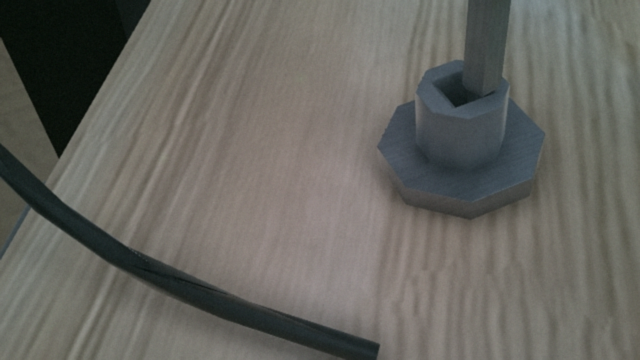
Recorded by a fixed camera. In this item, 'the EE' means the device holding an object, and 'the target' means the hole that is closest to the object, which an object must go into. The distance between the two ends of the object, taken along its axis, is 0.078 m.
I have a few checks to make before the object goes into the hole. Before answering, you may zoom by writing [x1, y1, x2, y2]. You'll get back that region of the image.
[390, 0, 550, 160]
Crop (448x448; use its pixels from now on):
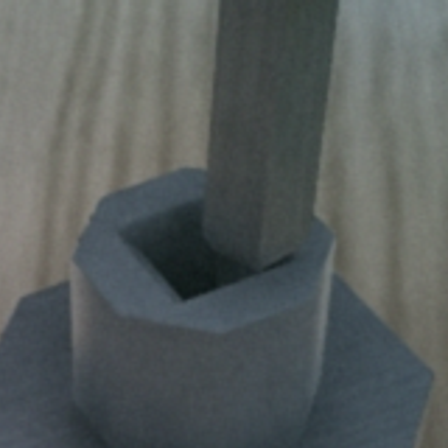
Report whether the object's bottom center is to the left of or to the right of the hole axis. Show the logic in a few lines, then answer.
Bottom at [254, 249], hole at [202, 244]
Gap along the axis ≈ 1.0 mm
Pushed straight in, it lands at [254, 257]
Its miss has a component of 52.6 px right
Scale that way ≈ 10.42 px/mm
Offset = 52.6 / 10.42 = 5.0 mm
Answer: Right
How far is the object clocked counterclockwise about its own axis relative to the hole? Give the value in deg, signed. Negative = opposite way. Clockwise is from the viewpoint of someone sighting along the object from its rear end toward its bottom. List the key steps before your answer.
Across its bottom, its midline runs from [226, 235] to [283, 263]
Matched to the hole, that would run from [235, 232] to [274, 267]
So it's rolled about 18° counterclockwise
Answer: 18
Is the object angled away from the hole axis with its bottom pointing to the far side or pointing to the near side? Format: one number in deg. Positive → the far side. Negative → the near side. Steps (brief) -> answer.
If it were straight, the object would be seen about 50° from end-on
It's seen about 57° from end-on
Its rear end leans 57 - 50 = 7° to the far side, so its bottom points to the near side
Answer: -7
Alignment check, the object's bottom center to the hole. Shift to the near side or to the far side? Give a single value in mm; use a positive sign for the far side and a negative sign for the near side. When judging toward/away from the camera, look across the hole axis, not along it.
1.8
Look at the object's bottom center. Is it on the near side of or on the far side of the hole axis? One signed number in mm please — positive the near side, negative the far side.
1.8
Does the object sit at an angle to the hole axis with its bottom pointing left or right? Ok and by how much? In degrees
Left, 1°
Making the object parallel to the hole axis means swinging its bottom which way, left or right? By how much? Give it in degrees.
Right, 1°
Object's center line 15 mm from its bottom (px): [268, 111]
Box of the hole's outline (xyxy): [118, 192, 288, 299]
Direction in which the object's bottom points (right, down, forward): [0.07, 0.76, 0.64]
